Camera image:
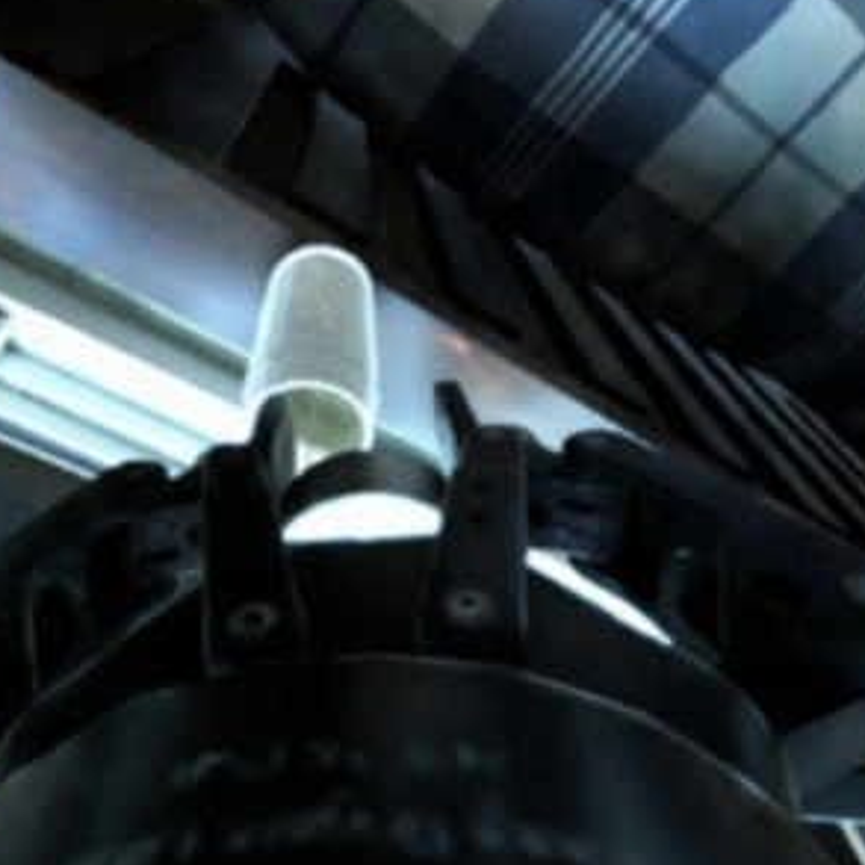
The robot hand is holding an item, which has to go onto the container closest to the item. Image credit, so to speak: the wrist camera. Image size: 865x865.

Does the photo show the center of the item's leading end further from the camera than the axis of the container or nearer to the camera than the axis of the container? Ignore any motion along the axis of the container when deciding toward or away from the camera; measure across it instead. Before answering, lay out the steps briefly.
Leading end at (369, 519), container at (308, 432)
Gap along the axis ≈ 34.9 mm
Pushed straight on, it lands at (365, 420)
Its miss has a component of 13.7 px nearer to the camera
Scale that way ≈ 2.61 px/mm
Offset = 13.7 / 2.61 = 5.2 mm
Answer: Nearer
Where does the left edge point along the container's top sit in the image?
(242, 430)
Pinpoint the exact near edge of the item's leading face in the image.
(373, 447)
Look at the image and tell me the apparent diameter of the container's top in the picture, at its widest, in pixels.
130 px
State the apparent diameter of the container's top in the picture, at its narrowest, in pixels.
97 px
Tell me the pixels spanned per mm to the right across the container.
3.4
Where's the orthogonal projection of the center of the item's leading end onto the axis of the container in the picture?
(299, 532)
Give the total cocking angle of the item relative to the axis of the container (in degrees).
3°
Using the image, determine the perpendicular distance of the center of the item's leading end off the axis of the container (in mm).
17.5 mm
